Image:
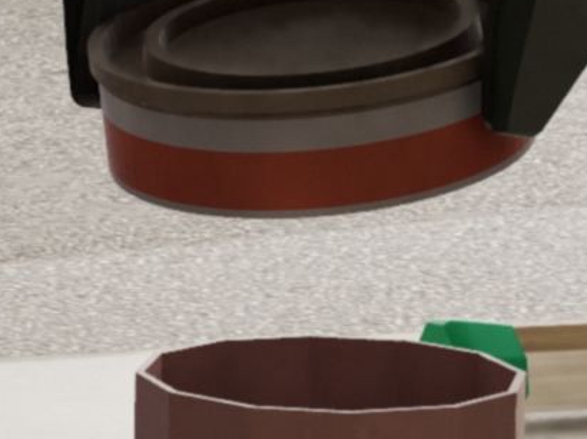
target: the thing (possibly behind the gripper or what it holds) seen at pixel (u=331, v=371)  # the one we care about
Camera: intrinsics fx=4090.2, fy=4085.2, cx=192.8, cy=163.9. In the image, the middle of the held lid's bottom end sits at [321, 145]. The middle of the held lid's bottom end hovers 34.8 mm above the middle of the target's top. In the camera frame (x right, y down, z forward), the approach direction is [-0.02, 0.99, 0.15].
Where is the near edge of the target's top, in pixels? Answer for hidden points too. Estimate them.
[331, 412]
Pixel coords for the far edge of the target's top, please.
[332, 334]
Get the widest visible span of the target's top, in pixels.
387 px
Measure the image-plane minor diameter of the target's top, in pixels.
77 px
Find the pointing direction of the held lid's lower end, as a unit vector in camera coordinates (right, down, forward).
[0.10, 0.94, 0.31]
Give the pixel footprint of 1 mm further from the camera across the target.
1.3
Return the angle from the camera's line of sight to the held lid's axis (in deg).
72°
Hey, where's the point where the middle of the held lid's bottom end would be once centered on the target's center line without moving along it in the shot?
[337, 151]
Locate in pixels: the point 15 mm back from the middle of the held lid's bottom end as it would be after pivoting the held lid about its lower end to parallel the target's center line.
[324, 50]
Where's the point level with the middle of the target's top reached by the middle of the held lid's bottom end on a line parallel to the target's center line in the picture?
[316, 362]
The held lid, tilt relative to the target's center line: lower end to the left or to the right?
Right
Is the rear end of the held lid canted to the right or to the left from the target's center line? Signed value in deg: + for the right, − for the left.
-7
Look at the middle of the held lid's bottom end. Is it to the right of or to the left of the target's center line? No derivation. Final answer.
Left
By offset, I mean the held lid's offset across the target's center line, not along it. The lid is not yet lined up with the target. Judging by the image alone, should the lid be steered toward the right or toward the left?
Toward the right
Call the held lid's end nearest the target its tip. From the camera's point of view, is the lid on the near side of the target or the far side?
The far side.
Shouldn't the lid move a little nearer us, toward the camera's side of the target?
Yes
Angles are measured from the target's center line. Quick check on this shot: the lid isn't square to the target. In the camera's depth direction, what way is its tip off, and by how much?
Away from the camera, 10°
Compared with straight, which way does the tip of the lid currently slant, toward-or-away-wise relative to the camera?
Away from the camera
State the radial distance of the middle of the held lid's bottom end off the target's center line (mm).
7.0 mm
